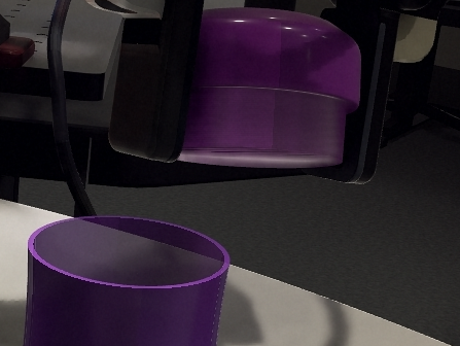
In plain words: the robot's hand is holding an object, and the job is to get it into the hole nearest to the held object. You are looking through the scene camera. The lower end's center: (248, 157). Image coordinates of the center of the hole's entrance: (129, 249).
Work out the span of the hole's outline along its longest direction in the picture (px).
192 px
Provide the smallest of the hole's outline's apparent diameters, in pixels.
67 px
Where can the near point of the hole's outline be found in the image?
(120, 284)
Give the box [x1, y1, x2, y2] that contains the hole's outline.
[33, 217, 224, 286]
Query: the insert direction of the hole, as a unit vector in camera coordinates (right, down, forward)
[-0.11, 0.94, 0.32]
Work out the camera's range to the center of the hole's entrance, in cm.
23.8 cm
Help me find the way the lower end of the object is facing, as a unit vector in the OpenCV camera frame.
[-0.05, 1.00, -0.04]
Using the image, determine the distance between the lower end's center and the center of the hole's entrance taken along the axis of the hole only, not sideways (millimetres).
21.9 mm
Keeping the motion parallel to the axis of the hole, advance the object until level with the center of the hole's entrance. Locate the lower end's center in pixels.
(236, 253)
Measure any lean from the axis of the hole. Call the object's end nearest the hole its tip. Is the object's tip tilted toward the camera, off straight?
Yes.
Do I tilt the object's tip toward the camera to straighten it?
No.
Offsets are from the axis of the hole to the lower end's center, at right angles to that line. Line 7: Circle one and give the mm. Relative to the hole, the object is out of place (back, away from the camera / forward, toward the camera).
Back, away from the camera, 4.9 mm
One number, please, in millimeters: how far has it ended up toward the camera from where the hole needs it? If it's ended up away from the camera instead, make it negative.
-4.9 mm
